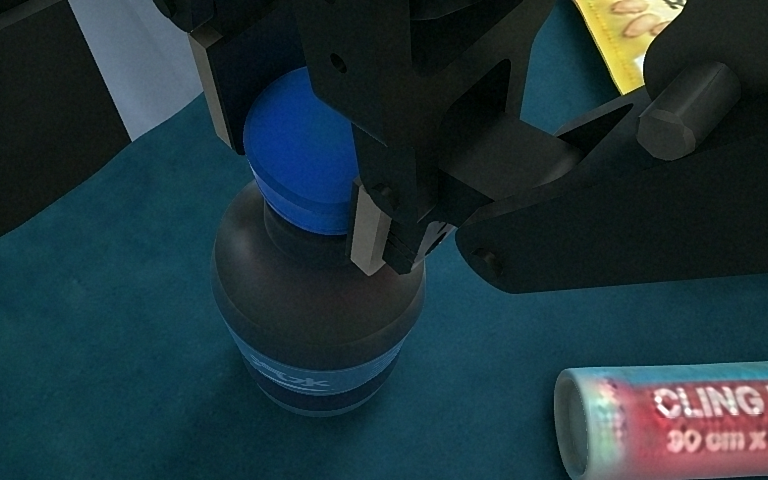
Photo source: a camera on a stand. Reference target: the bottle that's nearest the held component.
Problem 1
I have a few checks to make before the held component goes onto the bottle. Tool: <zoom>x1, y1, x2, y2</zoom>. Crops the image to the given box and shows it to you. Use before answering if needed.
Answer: <zoom>150, 60, 430, 340</zoom>
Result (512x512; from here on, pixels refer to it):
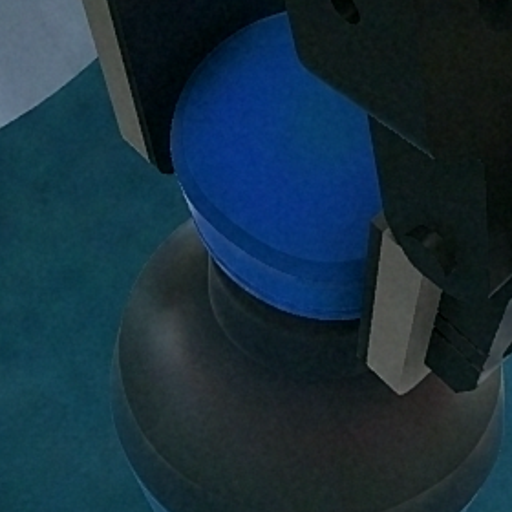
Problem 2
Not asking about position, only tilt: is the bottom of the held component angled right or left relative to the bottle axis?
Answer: right
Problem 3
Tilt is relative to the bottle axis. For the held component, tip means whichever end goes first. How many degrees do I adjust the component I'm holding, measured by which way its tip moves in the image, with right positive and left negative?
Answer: -6°
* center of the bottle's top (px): (321, 226)
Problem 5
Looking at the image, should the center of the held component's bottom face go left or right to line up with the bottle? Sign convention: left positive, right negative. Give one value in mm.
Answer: 1.0
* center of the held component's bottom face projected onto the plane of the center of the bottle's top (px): (329, 211)
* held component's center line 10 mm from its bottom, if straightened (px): (332, 141)
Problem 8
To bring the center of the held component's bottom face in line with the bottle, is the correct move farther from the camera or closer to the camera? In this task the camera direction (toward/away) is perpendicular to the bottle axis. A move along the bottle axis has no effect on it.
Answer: closer
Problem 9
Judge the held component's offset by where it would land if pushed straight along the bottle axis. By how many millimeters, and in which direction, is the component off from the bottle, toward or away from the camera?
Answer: 2.2 mm away from the camera
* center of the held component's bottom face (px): (330, 188)
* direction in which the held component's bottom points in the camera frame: [0.01, 0.31, 0.95]
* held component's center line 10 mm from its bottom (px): (322, 151)
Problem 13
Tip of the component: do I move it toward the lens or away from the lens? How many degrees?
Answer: Toward the lens, 8°
